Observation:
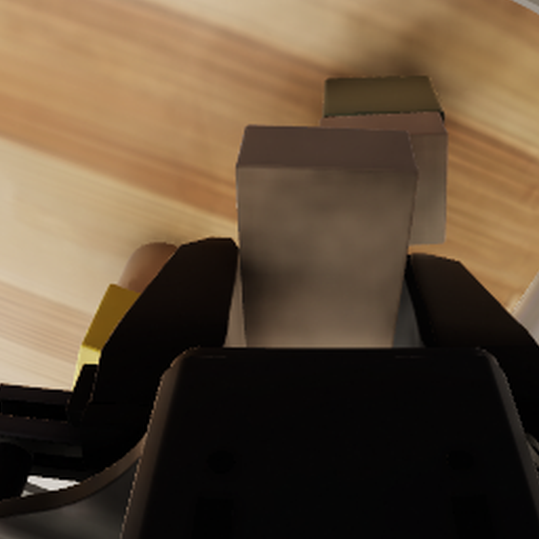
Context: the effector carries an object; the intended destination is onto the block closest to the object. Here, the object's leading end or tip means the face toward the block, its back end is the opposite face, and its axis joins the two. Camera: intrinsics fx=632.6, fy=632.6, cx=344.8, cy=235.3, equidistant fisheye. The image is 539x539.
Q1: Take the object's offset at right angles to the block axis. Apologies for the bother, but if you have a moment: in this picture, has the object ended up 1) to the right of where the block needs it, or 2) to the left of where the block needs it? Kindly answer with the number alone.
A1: 2
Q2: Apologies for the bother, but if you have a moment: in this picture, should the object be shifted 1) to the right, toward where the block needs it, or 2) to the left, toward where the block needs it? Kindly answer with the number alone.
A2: 1
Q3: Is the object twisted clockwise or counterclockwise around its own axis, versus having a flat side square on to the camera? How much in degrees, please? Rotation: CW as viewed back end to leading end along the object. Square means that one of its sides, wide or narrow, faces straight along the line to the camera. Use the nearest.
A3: 2 degrees clockwise
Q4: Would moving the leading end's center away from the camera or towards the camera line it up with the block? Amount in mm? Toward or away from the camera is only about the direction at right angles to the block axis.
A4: 0.4 mm towards
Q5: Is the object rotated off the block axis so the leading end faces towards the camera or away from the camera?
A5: Towards
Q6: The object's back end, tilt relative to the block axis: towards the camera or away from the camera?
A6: Away
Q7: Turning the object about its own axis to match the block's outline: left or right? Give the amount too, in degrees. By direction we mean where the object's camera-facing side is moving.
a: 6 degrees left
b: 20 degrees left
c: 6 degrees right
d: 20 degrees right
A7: a
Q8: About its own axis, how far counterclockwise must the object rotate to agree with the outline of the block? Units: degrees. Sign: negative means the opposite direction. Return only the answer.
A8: +6
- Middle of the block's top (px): [385, 194]
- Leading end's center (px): [320, 260]
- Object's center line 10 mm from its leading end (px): [320, 294]
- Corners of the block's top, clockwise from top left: [316, 138], [450, 132], [446, 245], [326, 252]
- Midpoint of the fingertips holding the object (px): [319, 289]
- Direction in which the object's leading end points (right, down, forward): [-0.03, -0.59, 0.80]
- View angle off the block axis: 29 degrees
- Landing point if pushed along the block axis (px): [323, 199]
